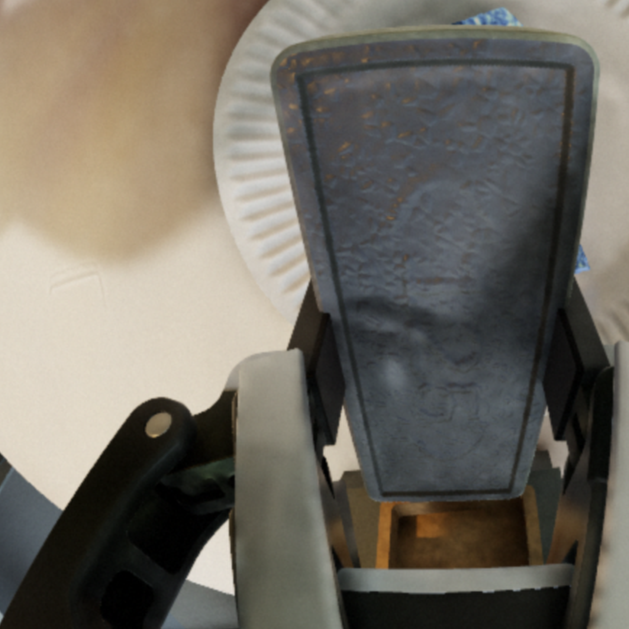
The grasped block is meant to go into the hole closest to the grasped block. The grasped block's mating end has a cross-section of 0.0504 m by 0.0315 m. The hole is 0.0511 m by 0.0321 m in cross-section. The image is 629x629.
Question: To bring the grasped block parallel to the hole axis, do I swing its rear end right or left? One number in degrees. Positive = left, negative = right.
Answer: 10
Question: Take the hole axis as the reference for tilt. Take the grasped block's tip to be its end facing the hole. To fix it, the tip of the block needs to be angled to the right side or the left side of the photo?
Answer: It needs to be angled to the right side.
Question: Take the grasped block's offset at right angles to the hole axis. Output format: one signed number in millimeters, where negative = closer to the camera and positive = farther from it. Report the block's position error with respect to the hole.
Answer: 17
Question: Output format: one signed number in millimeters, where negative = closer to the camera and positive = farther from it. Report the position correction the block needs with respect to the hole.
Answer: -17
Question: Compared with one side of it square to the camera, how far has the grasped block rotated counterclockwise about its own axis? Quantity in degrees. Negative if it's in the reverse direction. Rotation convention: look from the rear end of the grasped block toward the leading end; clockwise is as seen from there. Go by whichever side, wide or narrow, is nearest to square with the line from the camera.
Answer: 1
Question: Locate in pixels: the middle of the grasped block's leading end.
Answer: (444, 463)
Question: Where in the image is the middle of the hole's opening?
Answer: (457, 537)
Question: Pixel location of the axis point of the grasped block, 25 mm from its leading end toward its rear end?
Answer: (444, 417)
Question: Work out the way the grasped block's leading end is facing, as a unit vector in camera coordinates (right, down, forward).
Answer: [0.07, 0.67, 0.74]
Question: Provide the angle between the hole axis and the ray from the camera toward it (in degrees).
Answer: 24 deg
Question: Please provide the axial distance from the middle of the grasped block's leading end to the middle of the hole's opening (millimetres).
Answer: 24 mm
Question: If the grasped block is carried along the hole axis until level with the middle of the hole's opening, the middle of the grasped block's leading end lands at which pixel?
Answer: (455, 495)
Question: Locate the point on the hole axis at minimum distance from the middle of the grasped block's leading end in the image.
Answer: (446, 509)
